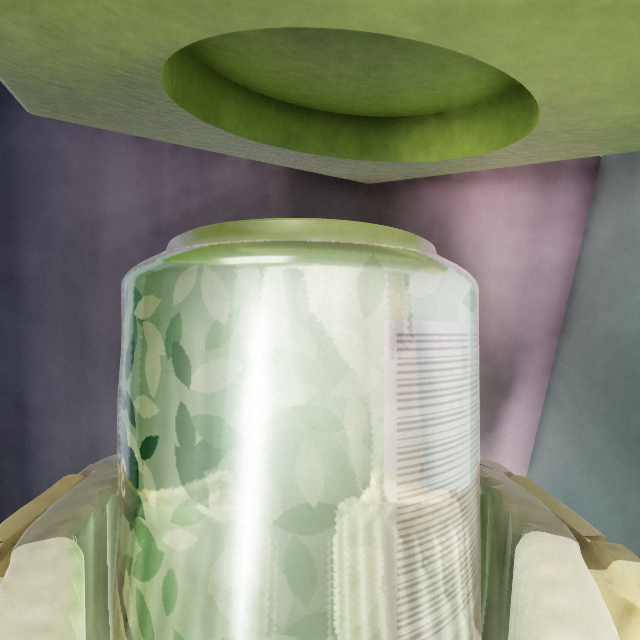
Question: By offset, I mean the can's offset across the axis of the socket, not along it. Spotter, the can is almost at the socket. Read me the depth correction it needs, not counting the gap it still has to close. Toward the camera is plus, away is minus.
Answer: -2.9 mm
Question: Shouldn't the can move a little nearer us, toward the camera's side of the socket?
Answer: No
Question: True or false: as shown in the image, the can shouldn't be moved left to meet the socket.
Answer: True
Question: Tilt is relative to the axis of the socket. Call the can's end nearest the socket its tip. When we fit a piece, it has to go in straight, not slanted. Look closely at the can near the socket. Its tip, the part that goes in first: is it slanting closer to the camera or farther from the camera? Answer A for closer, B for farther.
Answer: B
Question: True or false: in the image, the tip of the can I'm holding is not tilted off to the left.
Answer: False
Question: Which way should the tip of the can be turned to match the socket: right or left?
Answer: Right
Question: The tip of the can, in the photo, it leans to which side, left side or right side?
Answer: left
